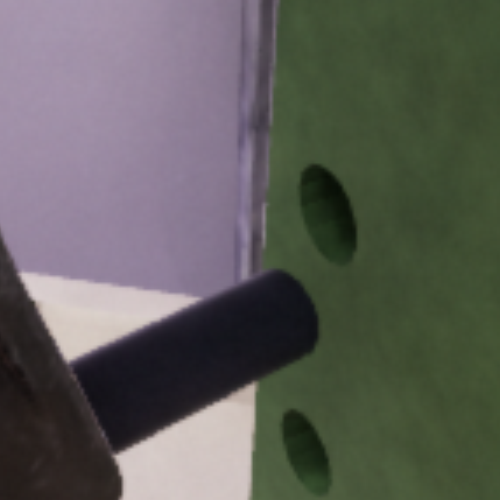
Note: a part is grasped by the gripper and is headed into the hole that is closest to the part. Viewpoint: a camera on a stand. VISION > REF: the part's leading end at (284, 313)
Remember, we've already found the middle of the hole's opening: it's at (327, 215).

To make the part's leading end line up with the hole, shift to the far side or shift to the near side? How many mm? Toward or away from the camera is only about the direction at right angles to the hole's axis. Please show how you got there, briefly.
Leading end at (284, 313), hole at (327, 215)
Gap along the axis ≈ 10.5 mm
Pushed straight in, it lands at (369, 282)
Its miss has a component of 17.2 px to the near side
Scale that way ≈ 4.4 px/mm
Offset = 17.2 / 4.4 = 3.9 mm
=> Far side, 3.9 mm
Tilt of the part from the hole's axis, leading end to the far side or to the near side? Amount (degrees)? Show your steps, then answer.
If it were straight, the part would be seen about 65° from end-on
It's seen about 52° from end-on
Its rear end leans 65 - 52 = 13° to the near side, so its leading end points to the far side
=> Far side, 13°
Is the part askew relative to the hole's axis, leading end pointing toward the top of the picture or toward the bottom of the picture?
Up
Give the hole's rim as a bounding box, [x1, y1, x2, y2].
[298, 164, 357, 265]
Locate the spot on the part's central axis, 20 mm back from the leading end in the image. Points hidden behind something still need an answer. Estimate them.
(136, 386)
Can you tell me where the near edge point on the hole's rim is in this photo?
(351, 205)
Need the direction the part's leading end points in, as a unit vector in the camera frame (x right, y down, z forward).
[0.71, -0.34, 0.62]
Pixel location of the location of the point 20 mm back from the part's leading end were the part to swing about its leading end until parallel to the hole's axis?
(110, 377)
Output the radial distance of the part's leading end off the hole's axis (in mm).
9.2 mm
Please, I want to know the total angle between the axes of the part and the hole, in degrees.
14°
